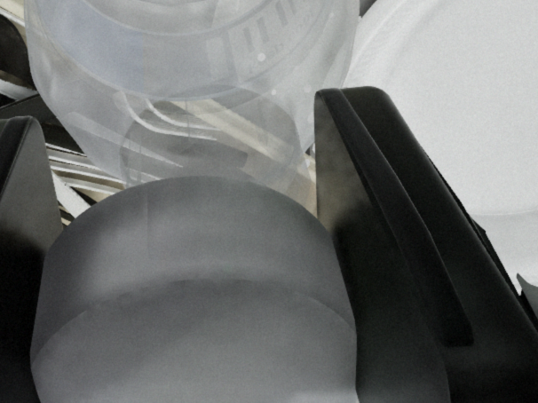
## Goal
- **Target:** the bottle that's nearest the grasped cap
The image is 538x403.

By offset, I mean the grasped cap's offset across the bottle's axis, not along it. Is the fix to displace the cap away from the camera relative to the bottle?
Yes
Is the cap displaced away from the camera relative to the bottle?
No
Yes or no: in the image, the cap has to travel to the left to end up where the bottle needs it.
No
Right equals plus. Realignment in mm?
3.7 mm
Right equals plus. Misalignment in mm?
-3.7 mm
